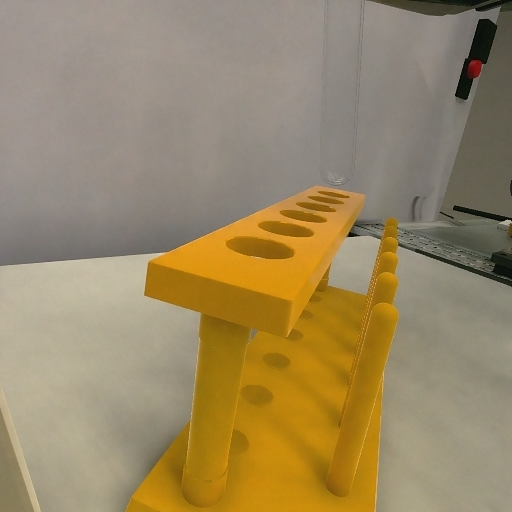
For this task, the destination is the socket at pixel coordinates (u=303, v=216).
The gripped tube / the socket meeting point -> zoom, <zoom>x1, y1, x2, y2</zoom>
<zoom>240, 80, 470, 310</zoom>
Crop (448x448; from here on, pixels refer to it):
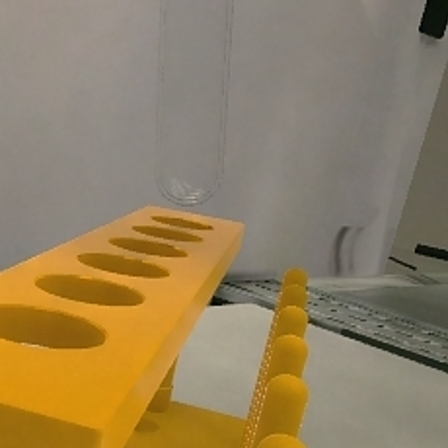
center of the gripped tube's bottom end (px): (187, 205)
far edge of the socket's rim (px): (126, 257)
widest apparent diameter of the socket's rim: 93 px
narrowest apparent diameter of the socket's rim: 18 px
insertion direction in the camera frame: [-0.15, 0.94, 0.30]
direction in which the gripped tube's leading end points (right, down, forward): [0.02, 0.95, 0.32]
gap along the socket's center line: 16.7 mm
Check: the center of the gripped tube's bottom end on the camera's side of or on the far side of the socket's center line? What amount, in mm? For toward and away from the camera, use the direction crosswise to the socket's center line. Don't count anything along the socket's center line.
Can't tell exactly from this view: probably between 8.0 mm to the camera's side and 3.0 mm to the far side. I'd look again from closer, or from another side.
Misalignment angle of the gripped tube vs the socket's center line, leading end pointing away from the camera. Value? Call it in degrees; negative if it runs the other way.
2
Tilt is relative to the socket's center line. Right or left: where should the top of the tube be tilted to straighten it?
right
